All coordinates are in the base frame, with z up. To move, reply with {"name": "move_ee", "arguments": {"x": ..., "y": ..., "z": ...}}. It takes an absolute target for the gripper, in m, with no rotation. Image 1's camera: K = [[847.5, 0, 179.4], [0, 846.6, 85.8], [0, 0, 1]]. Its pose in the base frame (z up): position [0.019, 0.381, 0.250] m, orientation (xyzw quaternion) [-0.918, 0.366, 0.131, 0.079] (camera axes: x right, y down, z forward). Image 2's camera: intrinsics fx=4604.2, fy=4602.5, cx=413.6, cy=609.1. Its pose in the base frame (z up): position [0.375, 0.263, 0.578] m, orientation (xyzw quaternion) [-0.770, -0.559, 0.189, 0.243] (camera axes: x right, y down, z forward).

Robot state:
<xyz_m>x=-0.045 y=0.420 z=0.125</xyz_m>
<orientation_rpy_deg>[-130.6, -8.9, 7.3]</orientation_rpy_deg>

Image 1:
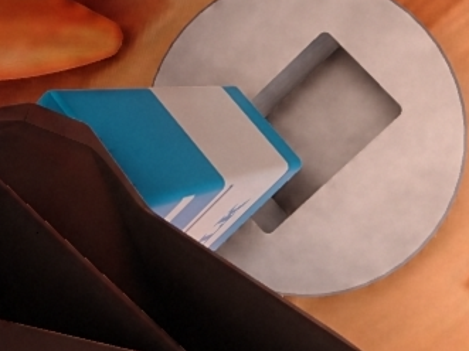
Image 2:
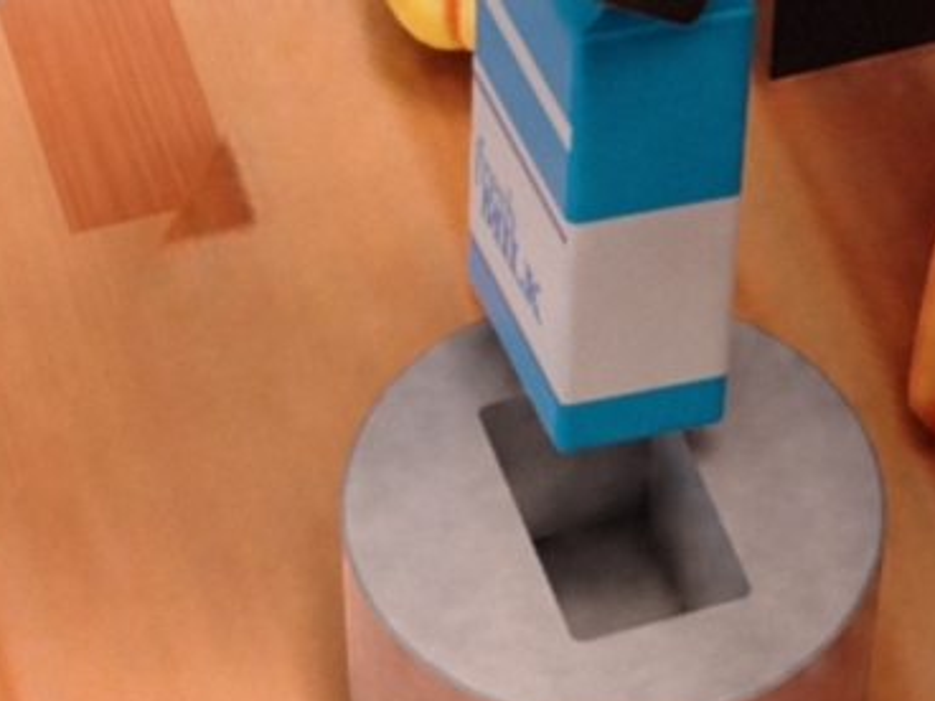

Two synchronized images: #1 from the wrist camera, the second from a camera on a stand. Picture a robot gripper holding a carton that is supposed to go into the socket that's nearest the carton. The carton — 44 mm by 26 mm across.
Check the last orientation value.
[-130.6, -8.9, 7.3]
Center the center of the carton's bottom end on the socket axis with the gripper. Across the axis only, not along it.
{"name": "move_ee", "arguments": {"x": -0.022, "y": 0.415, "z": 0.125}}
